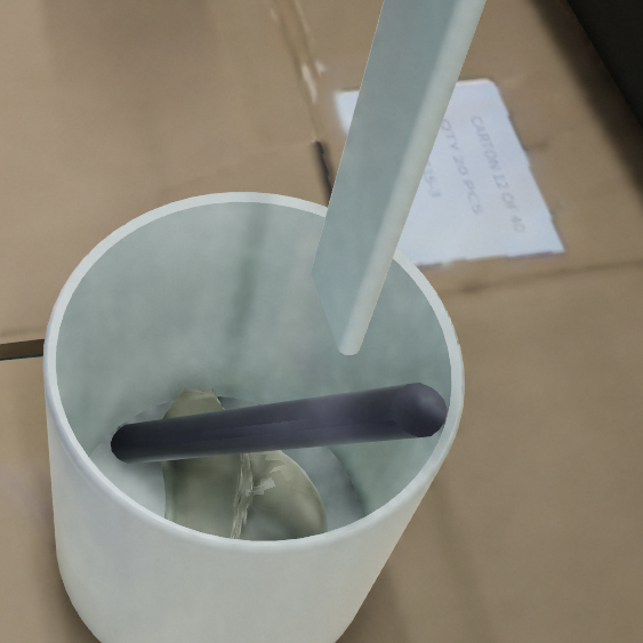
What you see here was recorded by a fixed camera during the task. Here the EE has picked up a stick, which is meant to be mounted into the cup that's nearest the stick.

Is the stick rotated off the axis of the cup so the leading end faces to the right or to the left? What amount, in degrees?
0 degrees
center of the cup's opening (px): (251, 353)
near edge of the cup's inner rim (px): (201, 533)
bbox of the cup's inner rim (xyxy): [54, 198, 451, 540]
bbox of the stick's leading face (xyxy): [308, 263, 361, 359]
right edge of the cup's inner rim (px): (454, 406)
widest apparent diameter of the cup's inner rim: 402 px
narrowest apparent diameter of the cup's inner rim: 340 px
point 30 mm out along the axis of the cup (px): (270, 264)
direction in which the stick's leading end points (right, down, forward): [0.02, 0.54, 0.84]
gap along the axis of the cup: 0.0212 m
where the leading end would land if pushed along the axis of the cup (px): (315, 370)
